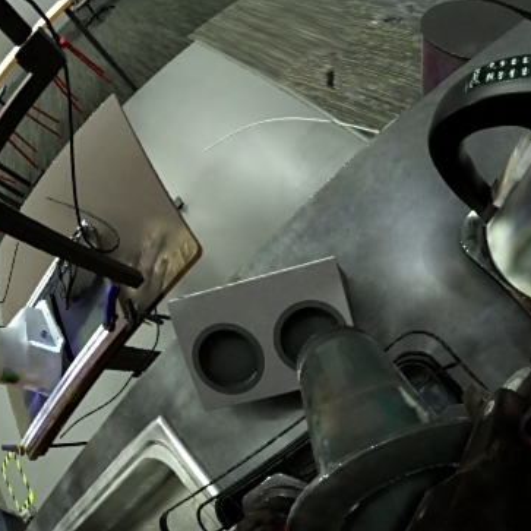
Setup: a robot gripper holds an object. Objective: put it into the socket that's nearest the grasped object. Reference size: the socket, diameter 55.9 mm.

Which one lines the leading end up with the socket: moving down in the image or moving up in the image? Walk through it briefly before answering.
Leading end at (340, 366), socket at (311, 338)
Gap along the axis ≈ 89.1 mm
Pushed straight in, it lands at (326, 332)
Its miss has a component of 5.6 px up in the image
Scale that way ≈ 1.1 px/mm
Offset = 5.6 / 1.1 = 5.1 mm
So: down
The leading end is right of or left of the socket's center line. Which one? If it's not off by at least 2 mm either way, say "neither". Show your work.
Leading end at (340, 366), socket at (311, 338)
Gap along the axis ≈ 89.1 mm
Pushed straight in, it lands at (326, 332)
Its miss has a component of 15.4 px right
Scale that way ≈ 1.15 px/mm
Offset = 15.4 / 1.15 = 13.4 mm
So: right
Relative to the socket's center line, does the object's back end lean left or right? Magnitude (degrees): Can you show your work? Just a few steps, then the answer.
Leading end at (340, 366)
50 mm back along its center line: (360, 409)
If it were straight, that would be at (354, 400)
The difference has a component of 6.2 px right
At about 2.06 px/mm, that's 6.2 / 2.06 = 3.0 mm
Its back end leans asin(3.0 / 50) = 3° that way, so its leading end points left
So: right, 3°
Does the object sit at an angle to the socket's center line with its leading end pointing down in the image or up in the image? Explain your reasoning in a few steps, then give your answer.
Leading end at (340, 366)
50 mm back along its center line: (360, 409)
If it were straight, that would be at (354, 400)
The difference has a component of 10.4 px down in the image
At about 1.81 px/mm, that's 10.4 / 1.81 = 5.7 mm
Its back end leans asin(5.7 / 50) = 7° that way, so its leading end points up in the image
So: up
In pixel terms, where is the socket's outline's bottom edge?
(312, 368)
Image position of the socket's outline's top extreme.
(310, 306)
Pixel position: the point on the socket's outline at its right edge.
(343, 337)
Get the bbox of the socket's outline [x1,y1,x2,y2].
[279, 306, 342, 368]
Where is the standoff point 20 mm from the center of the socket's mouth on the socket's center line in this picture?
(312, 344)
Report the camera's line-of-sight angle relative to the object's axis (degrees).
28°
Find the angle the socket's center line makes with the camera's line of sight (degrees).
15°
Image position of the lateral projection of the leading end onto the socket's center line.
(319, 374)
